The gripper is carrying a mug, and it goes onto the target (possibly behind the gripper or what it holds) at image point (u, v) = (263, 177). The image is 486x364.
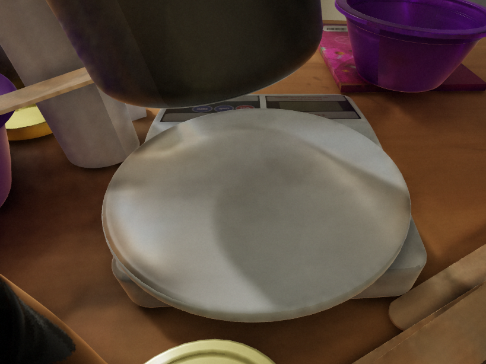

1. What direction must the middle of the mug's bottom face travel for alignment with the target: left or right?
Right
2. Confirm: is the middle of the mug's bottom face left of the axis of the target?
Yes
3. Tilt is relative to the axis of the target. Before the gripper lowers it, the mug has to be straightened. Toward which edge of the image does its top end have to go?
Right
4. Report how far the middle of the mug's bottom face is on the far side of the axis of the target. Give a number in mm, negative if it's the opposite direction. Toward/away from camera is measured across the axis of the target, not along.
13.7
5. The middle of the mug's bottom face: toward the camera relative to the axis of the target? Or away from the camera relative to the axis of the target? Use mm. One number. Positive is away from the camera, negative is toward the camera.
13.7
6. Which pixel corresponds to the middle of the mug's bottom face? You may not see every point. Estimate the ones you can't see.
(214, 57)
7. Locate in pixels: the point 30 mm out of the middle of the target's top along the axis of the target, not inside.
(261, 125)
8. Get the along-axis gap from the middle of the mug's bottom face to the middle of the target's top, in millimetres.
54.5 mm
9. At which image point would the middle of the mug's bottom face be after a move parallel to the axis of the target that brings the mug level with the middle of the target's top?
(229, 163)
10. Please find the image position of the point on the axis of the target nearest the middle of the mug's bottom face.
(258, 70)
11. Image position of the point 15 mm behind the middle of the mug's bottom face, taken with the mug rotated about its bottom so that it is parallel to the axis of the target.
(208, 15)
